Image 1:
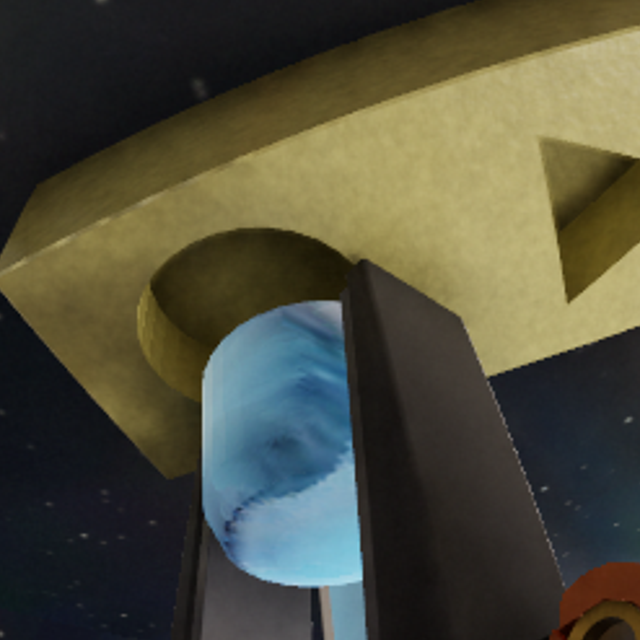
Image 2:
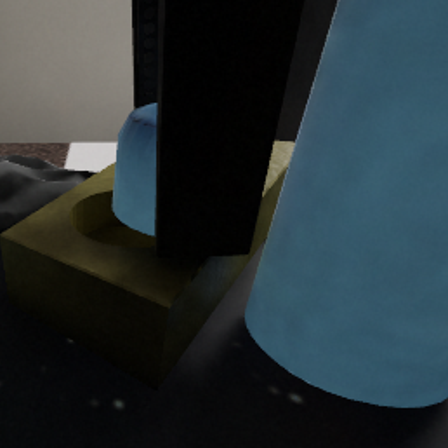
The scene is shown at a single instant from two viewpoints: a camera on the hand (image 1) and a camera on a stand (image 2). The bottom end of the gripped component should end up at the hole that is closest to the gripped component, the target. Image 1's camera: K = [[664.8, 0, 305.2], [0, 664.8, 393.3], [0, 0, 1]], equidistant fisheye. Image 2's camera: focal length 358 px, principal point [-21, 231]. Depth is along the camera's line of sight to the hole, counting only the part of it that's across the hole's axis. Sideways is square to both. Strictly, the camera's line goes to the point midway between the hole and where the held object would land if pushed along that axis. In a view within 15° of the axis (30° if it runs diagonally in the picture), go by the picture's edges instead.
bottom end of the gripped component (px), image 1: [313, 387]
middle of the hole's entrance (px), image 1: [257, 330]
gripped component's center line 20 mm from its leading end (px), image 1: [326, 479]
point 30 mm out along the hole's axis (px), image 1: [262, 471]
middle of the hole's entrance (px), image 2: [129, 214]
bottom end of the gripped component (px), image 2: [175, 208]
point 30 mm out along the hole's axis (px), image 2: [134, 129]
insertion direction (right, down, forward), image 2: [0.15, 0.85, 0.51]
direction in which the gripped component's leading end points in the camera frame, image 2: [0.13, 0.85, 0.52]
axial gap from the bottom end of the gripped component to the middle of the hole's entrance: 4.0 mm
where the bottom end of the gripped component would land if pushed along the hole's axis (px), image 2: [173, 218]
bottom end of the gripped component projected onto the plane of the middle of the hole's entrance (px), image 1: [311, 371]
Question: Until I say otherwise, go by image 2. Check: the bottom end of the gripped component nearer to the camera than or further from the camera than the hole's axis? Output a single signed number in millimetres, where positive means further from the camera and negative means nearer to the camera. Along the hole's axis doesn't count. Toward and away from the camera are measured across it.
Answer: -0.8
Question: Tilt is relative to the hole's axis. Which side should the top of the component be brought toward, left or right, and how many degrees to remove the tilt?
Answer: Left, 2°
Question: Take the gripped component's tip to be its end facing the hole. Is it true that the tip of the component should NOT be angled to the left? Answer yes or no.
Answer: yes
